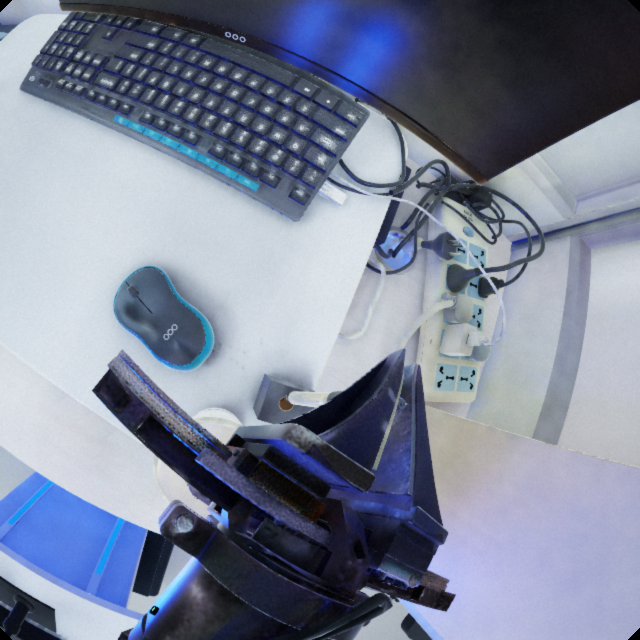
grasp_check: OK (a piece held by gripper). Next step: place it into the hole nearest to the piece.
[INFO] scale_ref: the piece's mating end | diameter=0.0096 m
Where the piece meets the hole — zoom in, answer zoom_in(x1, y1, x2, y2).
zoom_in(230, 350, 330, 450)
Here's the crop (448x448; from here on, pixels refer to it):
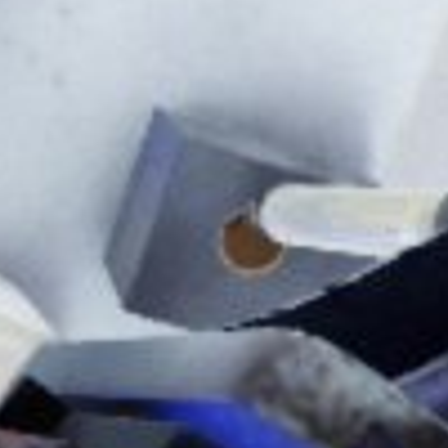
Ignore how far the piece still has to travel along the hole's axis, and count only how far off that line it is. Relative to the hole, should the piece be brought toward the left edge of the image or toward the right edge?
It should be brought toward the left edge.
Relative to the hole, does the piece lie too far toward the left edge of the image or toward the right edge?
It lies too far toward the right edge.
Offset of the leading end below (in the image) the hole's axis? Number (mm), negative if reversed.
-5.5
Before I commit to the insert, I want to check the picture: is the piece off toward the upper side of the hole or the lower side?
It's off toward the upper side in the picture.
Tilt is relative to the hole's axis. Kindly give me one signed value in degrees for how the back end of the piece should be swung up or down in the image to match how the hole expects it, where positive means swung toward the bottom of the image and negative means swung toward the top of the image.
+9.9°
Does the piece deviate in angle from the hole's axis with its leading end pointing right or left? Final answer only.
Left
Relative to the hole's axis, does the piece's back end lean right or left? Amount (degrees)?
Right, 6.5 degrees
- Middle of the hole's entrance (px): (252,241)
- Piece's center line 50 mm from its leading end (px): (381,222)
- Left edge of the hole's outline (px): (220,242)
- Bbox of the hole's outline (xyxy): [220, 210, 283, 271]
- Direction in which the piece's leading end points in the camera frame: [-0.41, 0.21, 0.89]
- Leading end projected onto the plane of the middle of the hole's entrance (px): (264,210)
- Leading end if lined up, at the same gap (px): (254,243)
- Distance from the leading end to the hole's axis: 6.0 mm
